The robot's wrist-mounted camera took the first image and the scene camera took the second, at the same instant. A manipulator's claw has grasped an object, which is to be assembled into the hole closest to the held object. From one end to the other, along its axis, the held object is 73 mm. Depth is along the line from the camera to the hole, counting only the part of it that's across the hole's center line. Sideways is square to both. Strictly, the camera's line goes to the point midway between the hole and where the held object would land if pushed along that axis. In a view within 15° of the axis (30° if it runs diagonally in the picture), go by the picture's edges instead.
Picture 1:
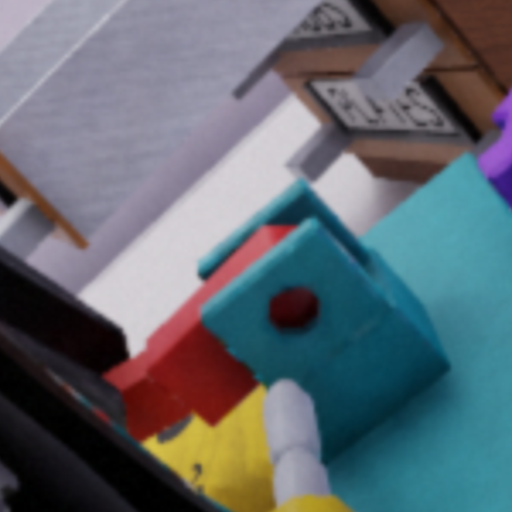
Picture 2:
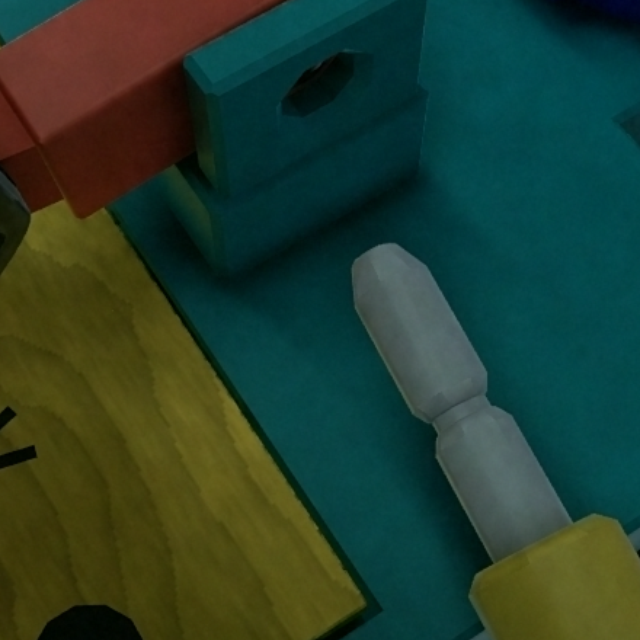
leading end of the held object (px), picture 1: (284, 391)
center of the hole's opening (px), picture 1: (295, 314)
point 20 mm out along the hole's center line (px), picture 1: (306, 365)
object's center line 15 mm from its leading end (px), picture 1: (294, 448)
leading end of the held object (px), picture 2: (372, 254)
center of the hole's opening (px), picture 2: (324, 92)
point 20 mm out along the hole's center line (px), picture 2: (428, 226)
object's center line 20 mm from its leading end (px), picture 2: (466, 423)
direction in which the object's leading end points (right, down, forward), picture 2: [-0.43, -0.85, 0.31]
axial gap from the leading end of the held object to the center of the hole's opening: 19 mm
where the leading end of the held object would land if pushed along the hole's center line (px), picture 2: (277, 127)
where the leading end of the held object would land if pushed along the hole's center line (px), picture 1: (276, 341)
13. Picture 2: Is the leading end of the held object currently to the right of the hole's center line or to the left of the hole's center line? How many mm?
left, 6 mm
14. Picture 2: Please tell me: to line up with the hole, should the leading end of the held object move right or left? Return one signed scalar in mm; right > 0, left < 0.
6
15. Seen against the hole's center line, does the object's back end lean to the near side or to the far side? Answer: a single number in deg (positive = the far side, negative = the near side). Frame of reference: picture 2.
6
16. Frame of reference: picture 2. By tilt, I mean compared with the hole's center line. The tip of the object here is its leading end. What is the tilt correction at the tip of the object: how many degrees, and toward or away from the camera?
6° away from the camera
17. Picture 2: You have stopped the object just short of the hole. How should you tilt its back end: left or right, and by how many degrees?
Right, 7°
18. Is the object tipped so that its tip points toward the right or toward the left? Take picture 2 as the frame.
Its tip points toward the right.
